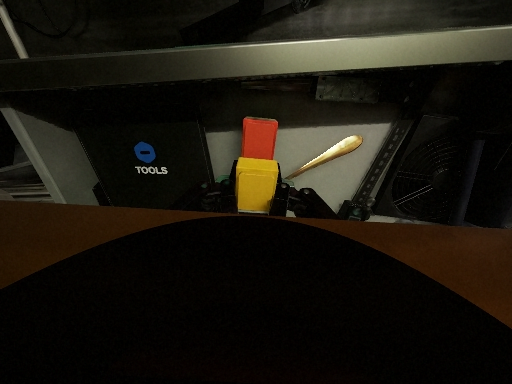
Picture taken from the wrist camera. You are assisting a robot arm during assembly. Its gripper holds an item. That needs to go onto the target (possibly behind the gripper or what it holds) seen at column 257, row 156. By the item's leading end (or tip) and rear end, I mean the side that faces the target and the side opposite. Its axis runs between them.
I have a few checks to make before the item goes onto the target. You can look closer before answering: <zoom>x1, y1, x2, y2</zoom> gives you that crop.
<zoom>170, 90, 360, 280</zoom>
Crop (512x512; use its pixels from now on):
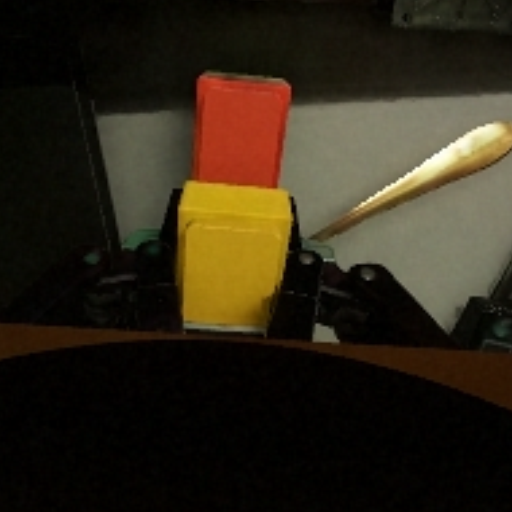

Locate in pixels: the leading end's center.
[228, 270]

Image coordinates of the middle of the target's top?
[235, 177]

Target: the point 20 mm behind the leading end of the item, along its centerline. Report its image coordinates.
[225, 306]

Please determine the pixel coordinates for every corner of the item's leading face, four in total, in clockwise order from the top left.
[185, 180], [288, 189], [263, 344], [179, 336]

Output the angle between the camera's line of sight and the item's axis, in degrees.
33 deg

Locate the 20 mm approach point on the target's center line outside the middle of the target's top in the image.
[233, 193]

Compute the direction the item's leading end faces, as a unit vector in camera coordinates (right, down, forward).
[0.03, -0.55, 0.83]

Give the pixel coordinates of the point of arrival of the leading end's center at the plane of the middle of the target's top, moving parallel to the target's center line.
[230, 248]

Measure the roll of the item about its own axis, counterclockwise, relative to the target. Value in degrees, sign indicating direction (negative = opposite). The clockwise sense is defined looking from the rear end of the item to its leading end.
0

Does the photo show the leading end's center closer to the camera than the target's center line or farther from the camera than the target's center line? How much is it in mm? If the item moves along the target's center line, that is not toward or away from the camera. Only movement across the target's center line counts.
farther, 27.3 mm

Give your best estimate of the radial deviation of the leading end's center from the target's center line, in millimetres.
27.3 mm
